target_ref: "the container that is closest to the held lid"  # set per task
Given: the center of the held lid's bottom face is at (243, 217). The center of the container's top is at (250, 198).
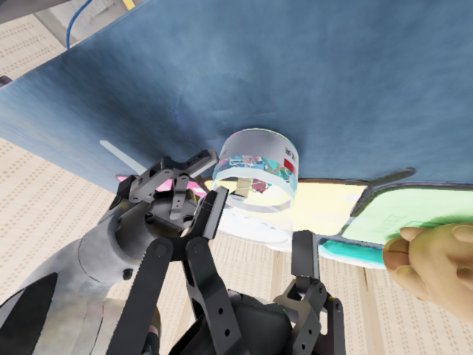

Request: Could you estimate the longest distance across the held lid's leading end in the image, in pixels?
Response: 99 px
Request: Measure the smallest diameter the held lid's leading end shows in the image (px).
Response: 32 px
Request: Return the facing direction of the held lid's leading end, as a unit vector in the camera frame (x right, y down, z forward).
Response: [0.26, -0.81, 0.52]
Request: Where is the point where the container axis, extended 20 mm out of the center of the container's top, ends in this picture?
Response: (247, 214)
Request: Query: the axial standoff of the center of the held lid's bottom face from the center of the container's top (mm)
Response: 24.9 mm
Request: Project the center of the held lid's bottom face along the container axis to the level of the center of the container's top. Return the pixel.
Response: (247, 197)
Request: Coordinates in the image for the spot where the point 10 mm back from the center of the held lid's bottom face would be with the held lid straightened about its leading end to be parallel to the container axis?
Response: (241, 227)
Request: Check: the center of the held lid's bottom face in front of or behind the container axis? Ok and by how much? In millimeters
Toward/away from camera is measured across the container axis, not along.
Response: Hard to tell from this view: somewhere between 10.0 mm in front and 3.0 mm behind. I'd look again from closer, or from another side.
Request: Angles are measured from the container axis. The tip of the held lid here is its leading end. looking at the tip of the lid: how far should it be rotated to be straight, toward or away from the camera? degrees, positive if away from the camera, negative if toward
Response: -2°
